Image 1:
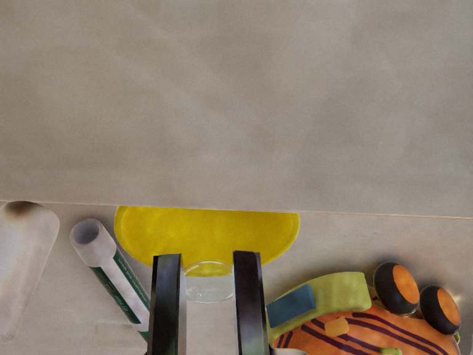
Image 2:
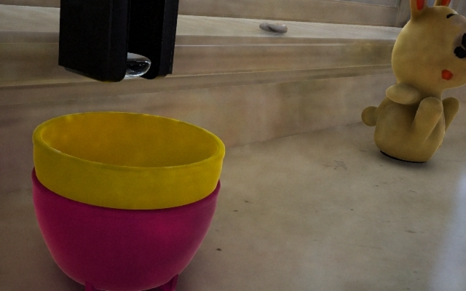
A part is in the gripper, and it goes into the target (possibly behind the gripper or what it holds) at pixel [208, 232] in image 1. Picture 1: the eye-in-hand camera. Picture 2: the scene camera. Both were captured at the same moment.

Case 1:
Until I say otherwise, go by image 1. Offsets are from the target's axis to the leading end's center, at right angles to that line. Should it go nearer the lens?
No
